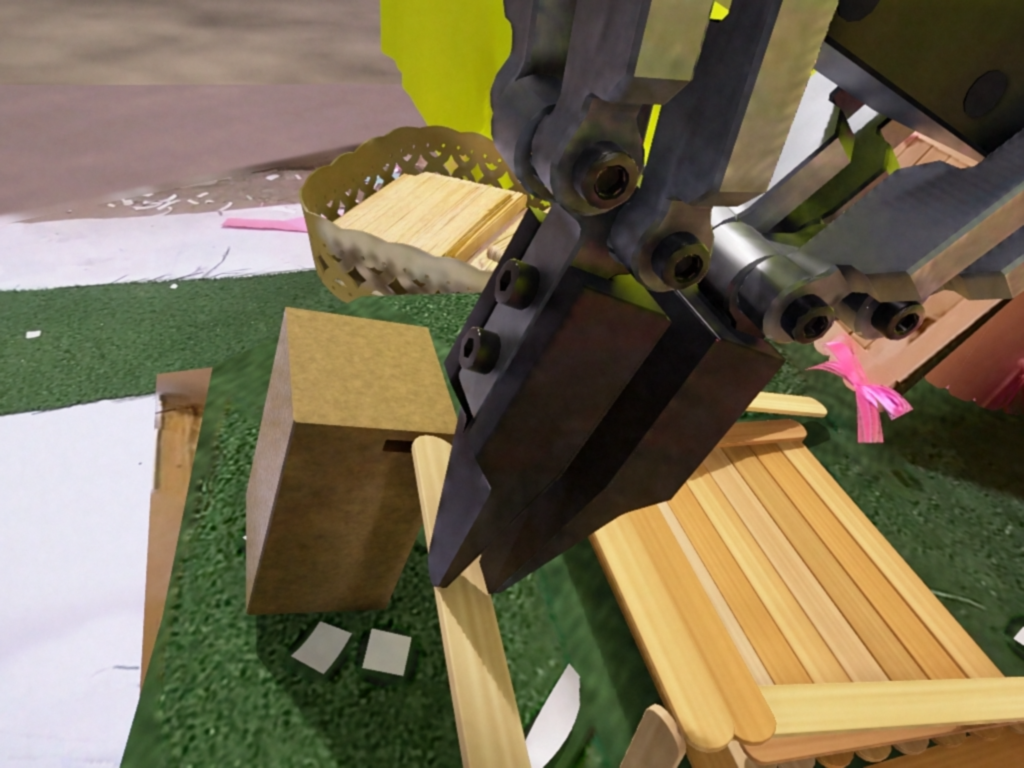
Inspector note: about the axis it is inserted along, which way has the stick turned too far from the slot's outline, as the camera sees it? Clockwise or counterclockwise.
clockwise
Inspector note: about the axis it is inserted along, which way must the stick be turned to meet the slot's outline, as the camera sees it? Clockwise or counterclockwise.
counterclockwise
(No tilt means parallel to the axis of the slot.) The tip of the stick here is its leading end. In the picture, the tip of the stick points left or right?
right
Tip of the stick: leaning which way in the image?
Right
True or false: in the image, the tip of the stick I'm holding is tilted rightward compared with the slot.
True
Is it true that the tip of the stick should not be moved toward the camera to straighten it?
No
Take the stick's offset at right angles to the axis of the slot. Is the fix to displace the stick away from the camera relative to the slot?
Yes
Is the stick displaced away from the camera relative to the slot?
No
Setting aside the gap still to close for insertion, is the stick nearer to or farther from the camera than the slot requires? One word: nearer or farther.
nearer
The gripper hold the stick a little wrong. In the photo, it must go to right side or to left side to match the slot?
Left side
